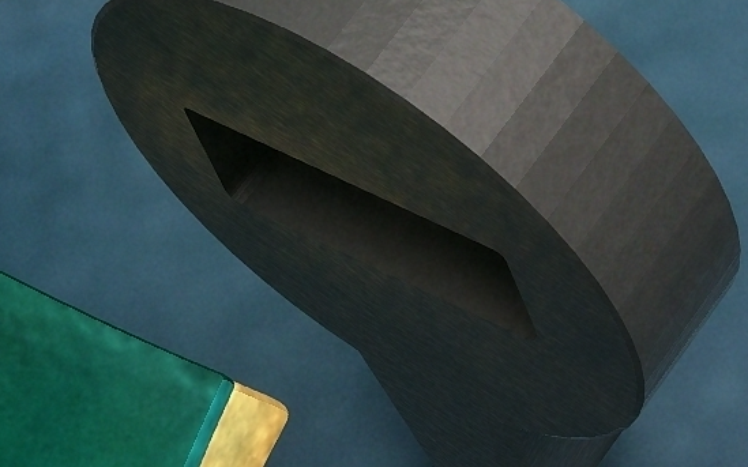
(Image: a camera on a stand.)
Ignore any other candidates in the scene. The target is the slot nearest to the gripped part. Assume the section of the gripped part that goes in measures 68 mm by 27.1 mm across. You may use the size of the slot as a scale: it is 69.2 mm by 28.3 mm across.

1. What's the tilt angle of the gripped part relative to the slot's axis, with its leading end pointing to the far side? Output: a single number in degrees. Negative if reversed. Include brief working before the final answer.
If it were straight, the gripped part would be seen about 74° from end-on
It's seen about 88° from end-on
Its tail end leans 88 - 74 = 14° to the far side, so its leading end points to the near side
Answer: -14
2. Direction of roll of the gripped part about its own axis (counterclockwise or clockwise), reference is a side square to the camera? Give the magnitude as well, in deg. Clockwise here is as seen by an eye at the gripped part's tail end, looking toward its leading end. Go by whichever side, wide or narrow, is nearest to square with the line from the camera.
32° counterclockwise
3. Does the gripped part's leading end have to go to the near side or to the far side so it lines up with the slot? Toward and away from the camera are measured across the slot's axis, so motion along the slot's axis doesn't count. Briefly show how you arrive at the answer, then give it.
Leading end at (111, 320), slot at (360, 225)
Gap along the axis ≈ 32.3 mm
Pushed straight in, it lands at (221, 181)
Its miss has a component of 50.8 px to the far side
Scale that way ≈ 1.93 px/mm
Offset = 50.8 / 1.93 = 26.3 mm
Answer: near side
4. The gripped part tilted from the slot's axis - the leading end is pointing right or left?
left
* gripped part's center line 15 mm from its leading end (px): (72, 398)
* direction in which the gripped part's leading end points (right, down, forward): [0.44, -0.89, 0.12]
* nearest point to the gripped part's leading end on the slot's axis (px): (249, 369)
